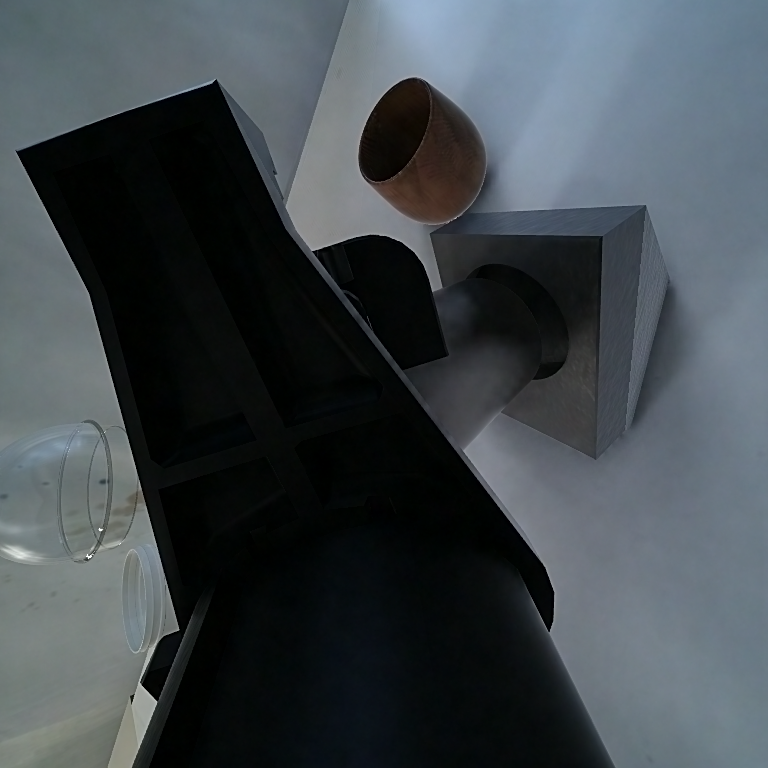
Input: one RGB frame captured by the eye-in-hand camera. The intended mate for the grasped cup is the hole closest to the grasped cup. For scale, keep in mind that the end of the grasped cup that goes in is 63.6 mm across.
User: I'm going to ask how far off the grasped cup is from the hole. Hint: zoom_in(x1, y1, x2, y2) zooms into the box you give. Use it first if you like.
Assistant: zoom_in(350, 170, 620, 440)
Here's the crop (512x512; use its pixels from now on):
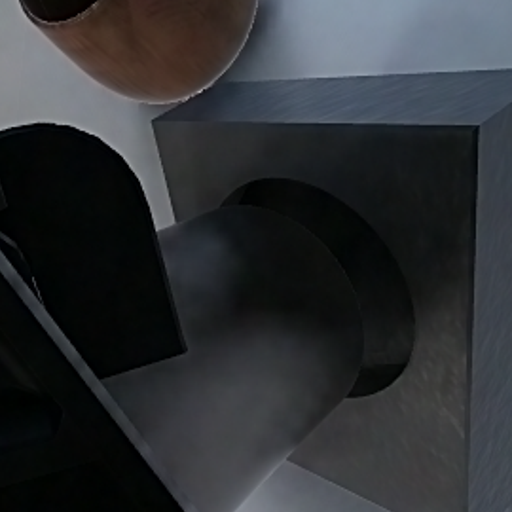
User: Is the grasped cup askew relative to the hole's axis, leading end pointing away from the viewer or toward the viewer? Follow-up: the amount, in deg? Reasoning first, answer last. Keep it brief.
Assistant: If it were straight, the grasped cup would be seen about 54° from end-on
It's seen about 44° from end-on
Its rear end leans 54 - 44 = 10° toward the viewer, so its leading end points away from the viewer
Final answer: Away, 10°
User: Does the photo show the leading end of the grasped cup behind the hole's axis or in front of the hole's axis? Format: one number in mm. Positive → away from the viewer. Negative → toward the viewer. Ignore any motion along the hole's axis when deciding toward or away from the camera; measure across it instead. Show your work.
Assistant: Leading end at (259, 316), hole at (299, 295)
Gap along the axis ≈ 7.9 mm
Pushed straight in, it lands at (278, 301)
Its miss has a component of 20.5 px away from the viewer
Scale that way ≈ 2.44 px/mm
Offset = 20.5 / 2.44 = 8.4 mm
Final answer: 8.4
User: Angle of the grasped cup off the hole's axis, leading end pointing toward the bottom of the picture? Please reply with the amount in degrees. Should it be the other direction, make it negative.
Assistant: 2
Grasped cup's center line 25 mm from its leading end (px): (198, 355)
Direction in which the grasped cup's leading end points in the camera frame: [0.75, -0.46, 0.47]
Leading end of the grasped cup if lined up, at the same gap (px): (279, 310)
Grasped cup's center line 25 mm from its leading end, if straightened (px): (193, 365)
